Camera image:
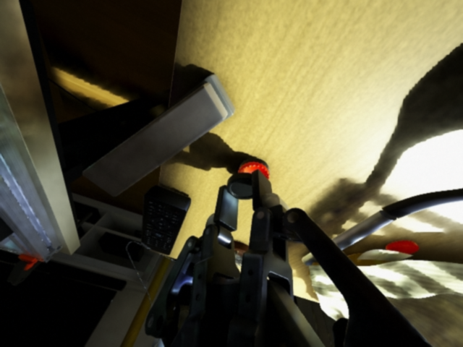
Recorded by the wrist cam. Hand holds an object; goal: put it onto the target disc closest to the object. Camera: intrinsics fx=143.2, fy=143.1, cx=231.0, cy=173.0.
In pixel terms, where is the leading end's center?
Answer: (244, 184)

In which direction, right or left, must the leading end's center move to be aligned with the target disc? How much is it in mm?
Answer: right, 8.2 mm

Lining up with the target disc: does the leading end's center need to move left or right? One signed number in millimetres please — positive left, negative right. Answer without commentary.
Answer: -8.2

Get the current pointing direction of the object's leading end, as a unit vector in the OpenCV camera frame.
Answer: [0.07, -0.71, 0.70]

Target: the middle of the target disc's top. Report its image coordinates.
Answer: (253, 178)

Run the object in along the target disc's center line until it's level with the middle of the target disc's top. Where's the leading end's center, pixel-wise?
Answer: (245, 175)

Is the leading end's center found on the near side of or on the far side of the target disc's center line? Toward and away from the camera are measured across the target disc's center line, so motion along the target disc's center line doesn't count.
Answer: near side

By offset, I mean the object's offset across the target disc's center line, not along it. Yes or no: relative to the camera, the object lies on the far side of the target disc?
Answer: No
